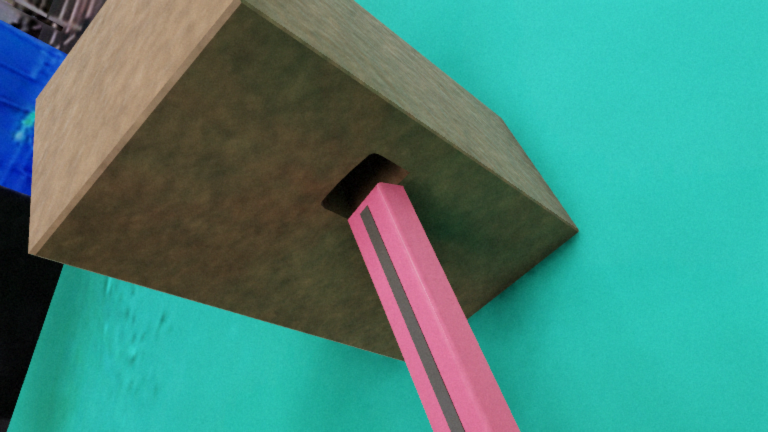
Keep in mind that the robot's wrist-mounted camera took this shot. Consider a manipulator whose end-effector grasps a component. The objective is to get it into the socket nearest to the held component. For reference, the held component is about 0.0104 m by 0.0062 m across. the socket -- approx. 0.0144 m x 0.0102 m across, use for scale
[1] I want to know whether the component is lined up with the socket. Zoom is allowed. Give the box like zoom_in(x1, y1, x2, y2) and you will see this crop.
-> zoom_in(200, 30, 510, 340)
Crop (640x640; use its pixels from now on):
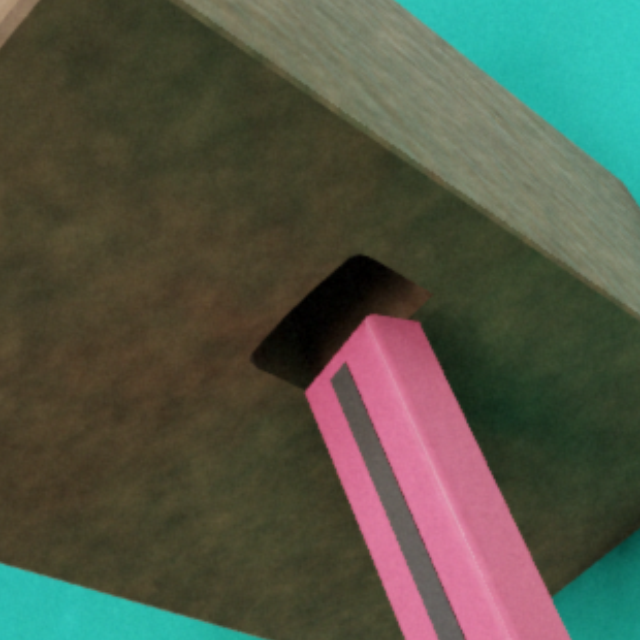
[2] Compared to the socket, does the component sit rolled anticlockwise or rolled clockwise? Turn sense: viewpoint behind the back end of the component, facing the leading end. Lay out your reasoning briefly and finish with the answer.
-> Across its leading end, its midline runs from [327, 394] to [392, 317]
Matched to the socket, that would run from [317, 392] to [402, 320]
So it's rolled about 14° anticlockwise
So: anticlockwise
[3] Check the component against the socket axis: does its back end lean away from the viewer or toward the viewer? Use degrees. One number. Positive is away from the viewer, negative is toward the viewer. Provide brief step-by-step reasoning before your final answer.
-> If it were straight, the component would be seen about 49° from end-on
It's seen about 56° from end-on
Its back end leans 56 - 49 = 7° away from the viewer, so its leading end points toward the viewer
So: 7
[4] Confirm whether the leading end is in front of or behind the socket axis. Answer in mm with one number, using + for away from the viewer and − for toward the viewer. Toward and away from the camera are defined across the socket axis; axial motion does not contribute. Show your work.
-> Leading end at [358, 357], socket at [338, 327]
Gap along the axis ≈ 2.7 mm
Pushed straight in, it lands at [349, 335]
Its miss has a component of 12.1 px away from the viewer
Scale that way ≈ 7.82 px/mm
Offset = 12.1 / 7.82 = 1.5 mm
So: 1.5
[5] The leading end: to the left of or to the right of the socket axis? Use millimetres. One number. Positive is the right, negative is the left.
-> 0.6
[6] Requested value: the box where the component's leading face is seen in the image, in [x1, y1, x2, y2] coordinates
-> [299, 312, 418, 398]
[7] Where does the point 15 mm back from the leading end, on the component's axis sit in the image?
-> [421, 499]
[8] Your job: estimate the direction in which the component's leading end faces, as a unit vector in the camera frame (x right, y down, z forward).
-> [-0.34, -0.77, 0.54]
